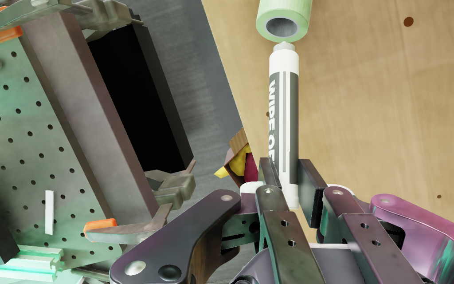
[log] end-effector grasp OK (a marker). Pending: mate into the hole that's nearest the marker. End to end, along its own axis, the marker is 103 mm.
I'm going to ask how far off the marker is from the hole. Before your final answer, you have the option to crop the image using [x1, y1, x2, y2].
[180, 0, 390, 210]
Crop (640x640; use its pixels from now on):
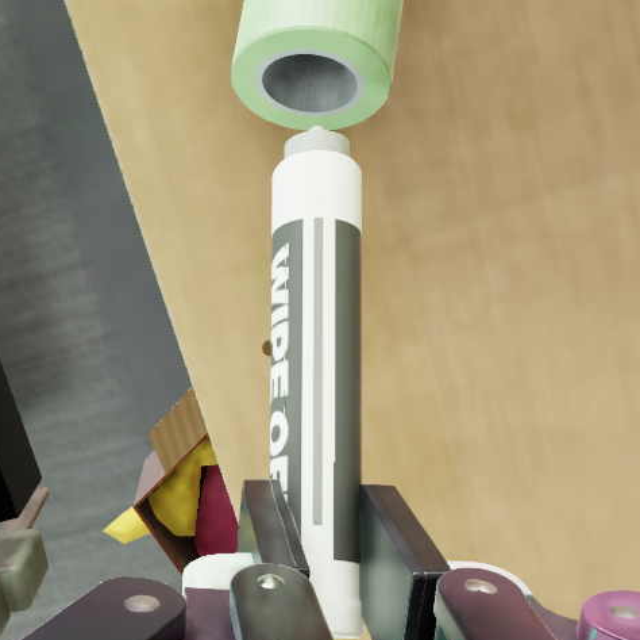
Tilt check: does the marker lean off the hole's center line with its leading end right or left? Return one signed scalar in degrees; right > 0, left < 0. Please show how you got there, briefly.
Leading end at [316, 126]
50 mm back along its center line: [315, 362]
If it were straight, that would be at [280, 353]
The difference has a component of 37.4 px right
At about 5.22 px/mm, that's 37.4 / 5.22 = 7.2 mm
Its rear end leans asin(7.2 / 50) = 8° that way, so its leading end points left
=> -8
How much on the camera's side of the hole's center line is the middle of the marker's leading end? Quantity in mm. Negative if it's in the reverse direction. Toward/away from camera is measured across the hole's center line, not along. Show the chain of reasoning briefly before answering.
Leading end at [316, 126], hole at [309, 84]
Gap along the axis ≈ 13.8 mm
Pushed straight in, it lands at [326, 69]
Its miss has a component of 16.7 px towards the camera
Scale that way ≈ 3.07 px/mm
Offset = 16.7 / 3.07 = 5.4 mm
=> 5.4
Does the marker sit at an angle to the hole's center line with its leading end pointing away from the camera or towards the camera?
Towards
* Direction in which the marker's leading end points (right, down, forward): [0.04, -0.98, 0.18]
